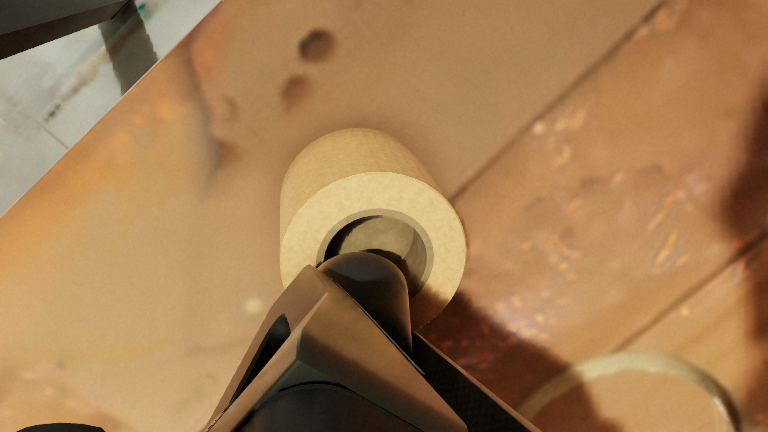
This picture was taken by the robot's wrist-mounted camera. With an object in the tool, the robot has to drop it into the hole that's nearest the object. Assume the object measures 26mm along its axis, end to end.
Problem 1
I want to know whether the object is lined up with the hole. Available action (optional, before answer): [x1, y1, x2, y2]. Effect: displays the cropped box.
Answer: [230, 160, 480, 410]
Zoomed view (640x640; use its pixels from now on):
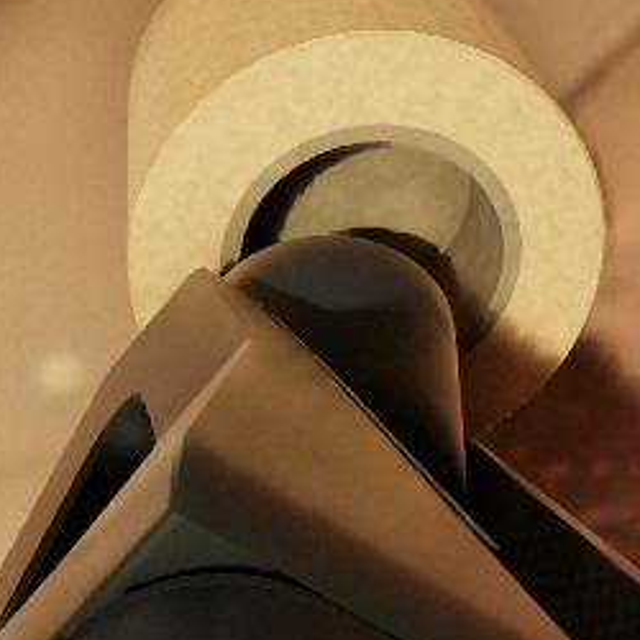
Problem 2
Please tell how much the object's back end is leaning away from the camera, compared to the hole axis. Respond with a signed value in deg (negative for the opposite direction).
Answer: 5
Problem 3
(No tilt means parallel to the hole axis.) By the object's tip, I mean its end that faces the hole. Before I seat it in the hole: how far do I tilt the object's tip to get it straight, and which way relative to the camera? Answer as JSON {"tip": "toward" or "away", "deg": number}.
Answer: {"tip": "away", "deg": 5}
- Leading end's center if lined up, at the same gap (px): [376, 276]
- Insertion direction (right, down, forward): [-0.15, -0.37, 0.92]
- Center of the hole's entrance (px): [372, 262]
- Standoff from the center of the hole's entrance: 2.7 mm
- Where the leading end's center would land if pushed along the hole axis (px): [322, 322]
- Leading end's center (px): [325, 336]
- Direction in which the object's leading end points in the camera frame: [-0.05, -0.47, 0.88]
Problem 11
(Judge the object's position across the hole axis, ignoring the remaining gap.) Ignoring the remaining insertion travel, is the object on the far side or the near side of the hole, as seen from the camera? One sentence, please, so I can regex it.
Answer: It is on the far side.
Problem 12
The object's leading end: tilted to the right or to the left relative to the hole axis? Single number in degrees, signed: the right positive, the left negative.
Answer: 7
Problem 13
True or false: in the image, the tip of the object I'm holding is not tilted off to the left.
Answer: True
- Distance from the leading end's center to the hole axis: 7.2 mm
